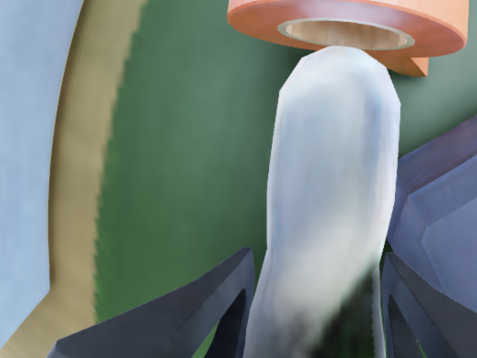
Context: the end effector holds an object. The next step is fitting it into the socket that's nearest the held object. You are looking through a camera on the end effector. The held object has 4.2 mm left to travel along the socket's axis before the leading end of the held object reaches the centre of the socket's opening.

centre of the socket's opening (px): (345, 36)
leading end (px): (344, 49)
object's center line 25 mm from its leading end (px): (335, 136)
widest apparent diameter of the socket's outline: 121 px
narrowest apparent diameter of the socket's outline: 25 px
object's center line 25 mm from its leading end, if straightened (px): (335, 136)
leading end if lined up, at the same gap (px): (344, 50)

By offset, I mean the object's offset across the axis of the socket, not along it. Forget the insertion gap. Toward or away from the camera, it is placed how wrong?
Too much toward the camera

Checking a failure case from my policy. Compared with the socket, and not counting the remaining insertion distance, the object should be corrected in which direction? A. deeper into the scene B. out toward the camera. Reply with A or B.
A

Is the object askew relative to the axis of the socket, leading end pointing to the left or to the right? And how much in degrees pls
0°
